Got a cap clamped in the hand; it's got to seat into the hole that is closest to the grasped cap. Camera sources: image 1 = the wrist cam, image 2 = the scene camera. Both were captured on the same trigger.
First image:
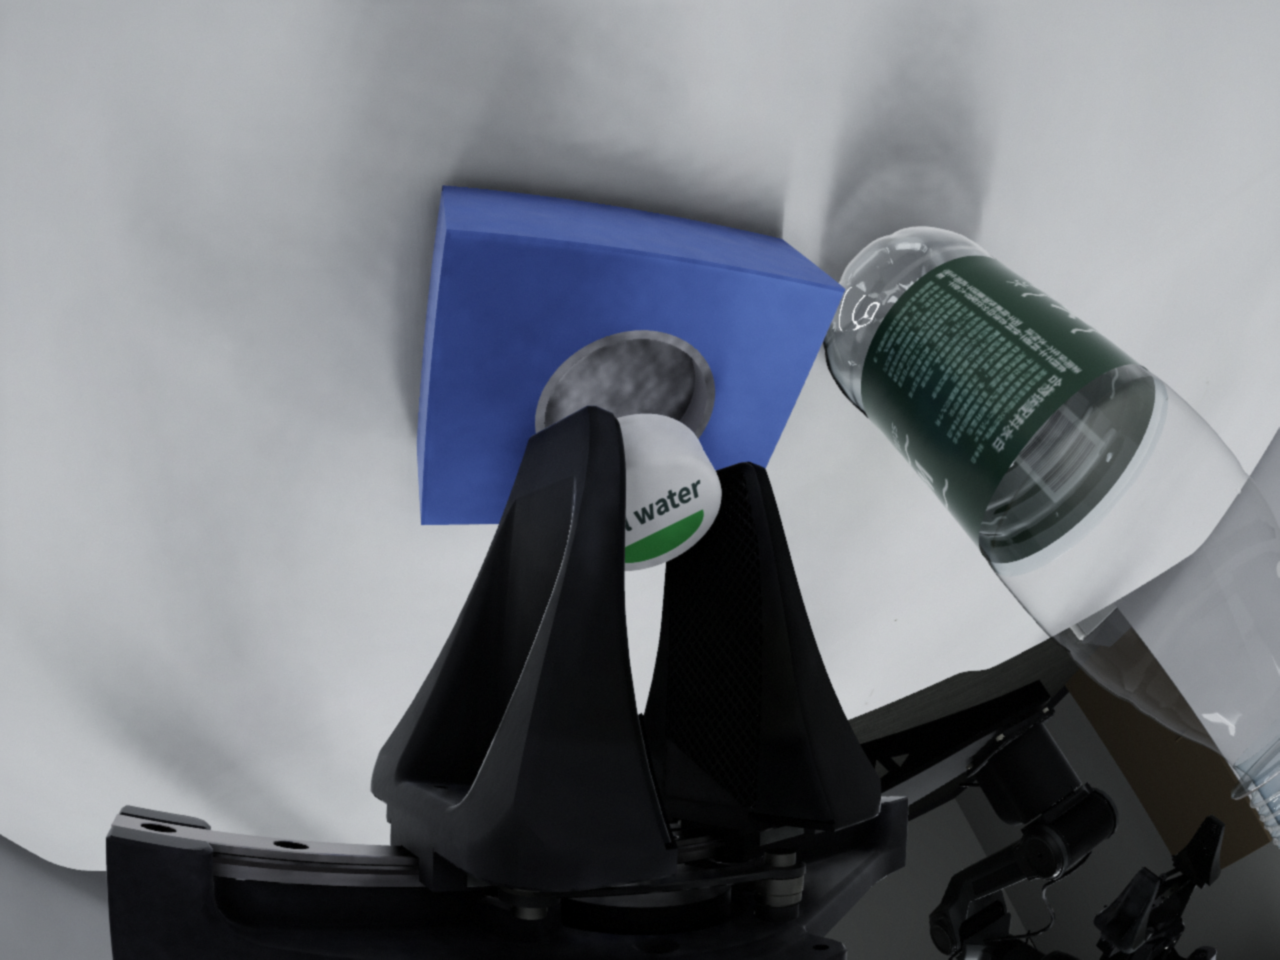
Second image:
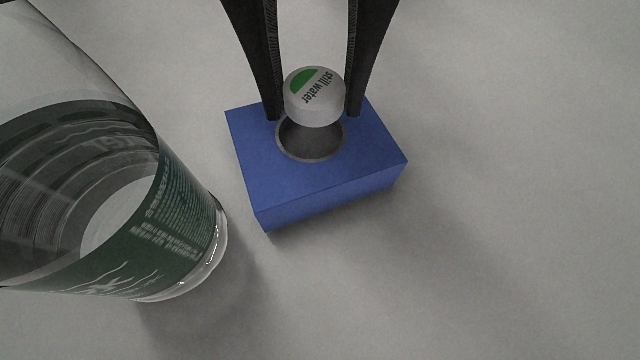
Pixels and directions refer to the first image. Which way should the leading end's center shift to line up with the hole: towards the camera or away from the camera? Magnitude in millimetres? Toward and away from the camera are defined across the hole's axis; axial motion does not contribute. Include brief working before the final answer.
The first image: leading end at (629,477), hole at (627,413)
The second image: leading end at (314,104), hole at (310,132)
Let g be the gap along the axis, d the offset away from the first image's camera, and s the offset to the right in the first image
s ≈ -5.3 mm
In the first image it looks 11.7 mm out along the axis: 0.64 g + 0.77 d + 0.02 s = 11.7
In the second image it looks 1.8 mm across the axis (right is positive): -0.81 d - 0.59 s = 1.8
Solving: g = 16.5 mm, d = 1.6 mm
Final answer: 1.6 mm towards
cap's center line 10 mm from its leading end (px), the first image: (644,511)
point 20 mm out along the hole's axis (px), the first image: (656,472)
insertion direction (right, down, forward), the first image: [-0.29, -0.65, 0.70]
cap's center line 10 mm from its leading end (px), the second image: (314,89)
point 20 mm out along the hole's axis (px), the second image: (310,106)
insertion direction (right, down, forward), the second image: [-0.03, 0.47, 0.88]
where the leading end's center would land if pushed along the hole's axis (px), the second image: (313,125)
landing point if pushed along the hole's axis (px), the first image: (608,428)
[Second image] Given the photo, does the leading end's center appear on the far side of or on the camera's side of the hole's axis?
far side
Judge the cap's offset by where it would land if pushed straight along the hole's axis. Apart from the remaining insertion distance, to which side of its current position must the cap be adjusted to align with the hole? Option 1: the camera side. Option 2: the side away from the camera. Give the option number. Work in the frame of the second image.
1
